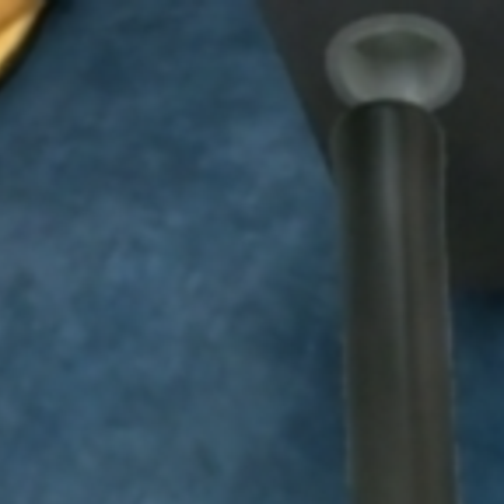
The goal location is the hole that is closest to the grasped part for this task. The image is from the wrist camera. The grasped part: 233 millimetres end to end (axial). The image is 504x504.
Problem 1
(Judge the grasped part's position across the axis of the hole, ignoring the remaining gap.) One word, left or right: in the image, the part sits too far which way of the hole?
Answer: left
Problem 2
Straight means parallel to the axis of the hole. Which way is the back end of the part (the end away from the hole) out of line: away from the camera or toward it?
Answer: Away from the camera
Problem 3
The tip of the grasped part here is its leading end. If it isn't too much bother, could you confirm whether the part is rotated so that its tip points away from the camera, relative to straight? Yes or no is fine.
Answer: No
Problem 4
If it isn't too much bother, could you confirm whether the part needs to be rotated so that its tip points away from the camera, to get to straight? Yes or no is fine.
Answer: Yes
